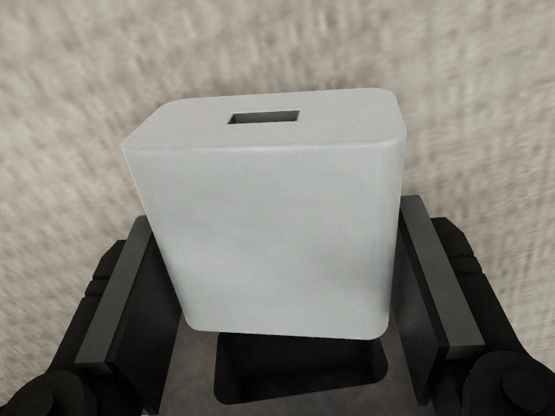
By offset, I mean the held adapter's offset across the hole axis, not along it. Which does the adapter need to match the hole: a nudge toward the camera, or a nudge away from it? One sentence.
It needs a nudge away from the camera.
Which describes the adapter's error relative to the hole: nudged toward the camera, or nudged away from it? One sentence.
It's nudged toward the camera.
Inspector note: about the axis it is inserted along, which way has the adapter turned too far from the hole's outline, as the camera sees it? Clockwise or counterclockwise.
clockwise
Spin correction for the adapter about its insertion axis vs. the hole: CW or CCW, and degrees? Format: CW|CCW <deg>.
CCW 12
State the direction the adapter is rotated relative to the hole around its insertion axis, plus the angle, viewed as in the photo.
clockwise, 12°
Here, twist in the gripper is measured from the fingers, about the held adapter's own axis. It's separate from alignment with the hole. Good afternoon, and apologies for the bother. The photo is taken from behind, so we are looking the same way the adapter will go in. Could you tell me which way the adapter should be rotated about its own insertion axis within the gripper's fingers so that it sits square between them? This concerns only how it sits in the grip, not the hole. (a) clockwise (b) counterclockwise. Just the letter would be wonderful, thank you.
b
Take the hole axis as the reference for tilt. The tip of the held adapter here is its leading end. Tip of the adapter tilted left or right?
Left
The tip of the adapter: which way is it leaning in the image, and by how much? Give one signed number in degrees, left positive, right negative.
3°
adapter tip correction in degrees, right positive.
3
